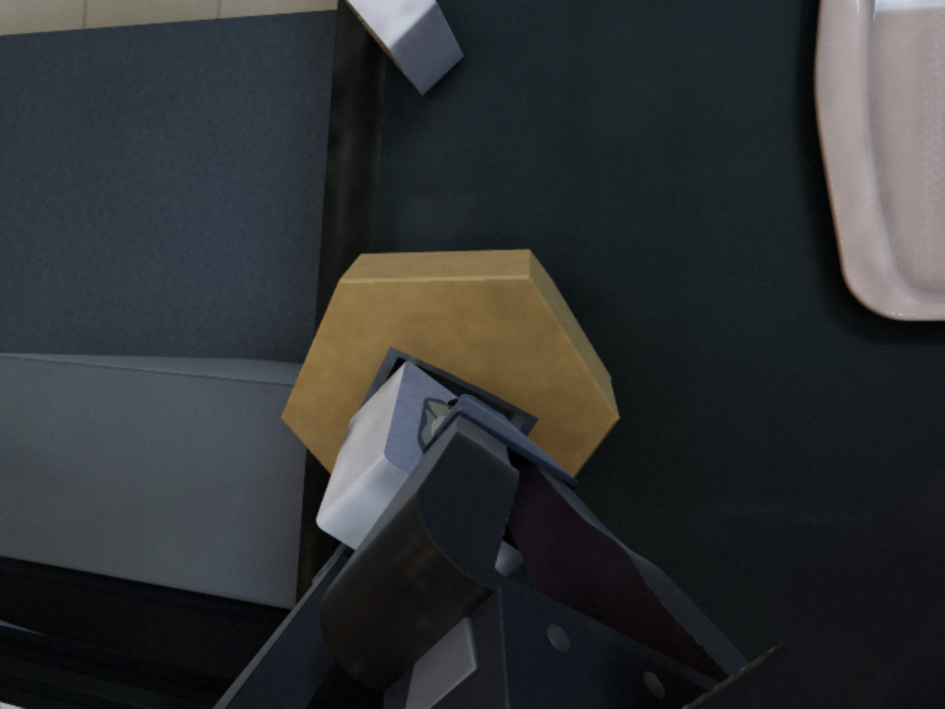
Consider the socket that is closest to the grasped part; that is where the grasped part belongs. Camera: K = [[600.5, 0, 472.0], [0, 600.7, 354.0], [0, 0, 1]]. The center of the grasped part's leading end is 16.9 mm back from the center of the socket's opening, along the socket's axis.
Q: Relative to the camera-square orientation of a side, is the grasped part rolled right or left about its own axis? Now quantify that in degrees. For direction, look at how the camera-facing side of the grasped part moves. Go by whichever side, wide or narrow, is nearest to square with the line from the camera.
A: 35° right

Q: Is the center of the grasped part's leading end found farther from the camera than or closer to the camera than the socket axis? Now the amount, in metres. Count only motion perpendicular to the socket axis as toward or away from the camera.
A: 0.0075 m closer

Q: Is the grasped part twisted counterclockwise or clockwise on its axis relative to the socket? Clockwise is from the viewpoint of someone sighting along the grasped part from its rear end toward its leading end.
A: clockwise

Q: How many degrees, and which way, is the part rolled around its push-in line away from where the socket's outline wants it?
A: 15° clockwise.

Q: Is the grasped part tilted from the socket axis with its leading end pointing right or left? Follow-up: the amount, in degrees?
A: 4° left
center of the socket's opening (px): [445, 419]
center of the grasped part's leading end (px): [438, 431]
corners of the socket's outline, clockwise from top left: [398, 355], [527, 417], [487, 477], [365, 420]
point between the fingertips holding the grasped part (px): [440, 470]
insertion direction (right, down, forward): [0.09, -0.45, 0.89]
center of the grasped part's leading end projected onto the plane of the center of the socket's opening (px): [447, 395]
